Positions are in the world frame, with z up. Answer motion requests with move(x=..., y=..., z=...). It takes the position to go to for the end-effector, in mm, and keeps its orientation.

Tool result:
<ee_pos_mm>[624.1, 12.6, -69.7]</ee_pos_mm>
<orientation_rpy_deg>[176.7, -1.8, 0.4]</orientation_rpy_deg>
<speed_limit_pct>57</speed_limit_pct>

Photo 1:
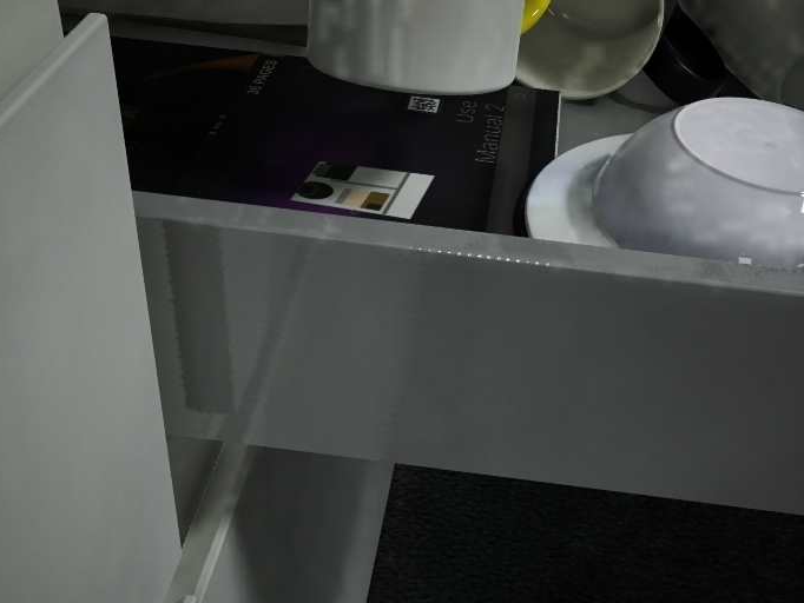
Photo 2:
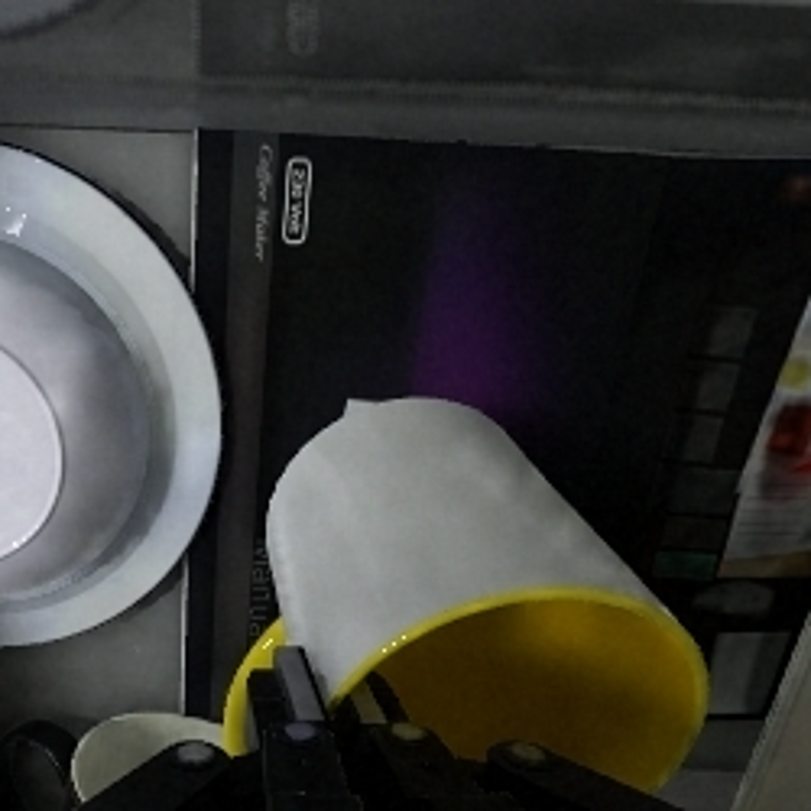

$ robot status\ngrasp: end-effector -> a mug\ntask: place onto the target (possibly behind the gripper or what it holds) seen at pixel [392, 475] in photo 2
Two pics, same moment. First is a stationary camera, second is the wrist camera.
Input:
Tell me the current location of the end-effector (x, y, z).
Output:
[624.1, 12.6, -69.7]
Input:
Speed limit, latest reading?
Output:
57%
